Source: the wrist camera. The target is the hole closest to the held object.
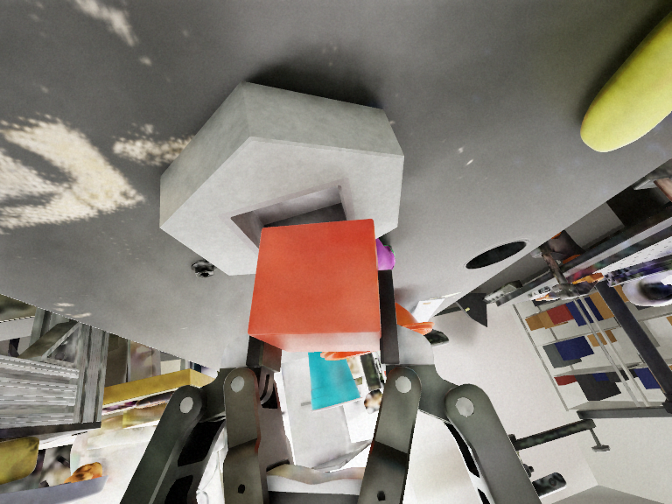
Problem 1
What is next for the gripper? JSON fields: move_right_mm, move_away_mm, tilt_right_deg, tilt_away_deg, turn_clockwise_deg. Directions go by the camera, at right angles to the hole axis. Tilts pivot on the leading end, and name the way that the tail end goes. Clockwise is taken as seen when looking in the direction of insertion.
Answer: {"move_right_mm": -10.6, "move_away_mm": -0.1, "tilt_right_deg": 14, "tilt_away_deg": 1, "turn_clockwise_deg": 1}

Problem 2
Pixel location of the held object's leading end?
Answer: (326, 247)

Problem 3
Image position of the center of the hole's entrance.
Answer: (299, 228)

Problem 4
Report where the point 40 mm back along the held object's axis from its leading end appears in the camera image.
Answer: (324, 333)

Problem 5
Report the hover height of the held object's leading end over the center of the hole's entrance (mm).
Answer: 13.8 mm
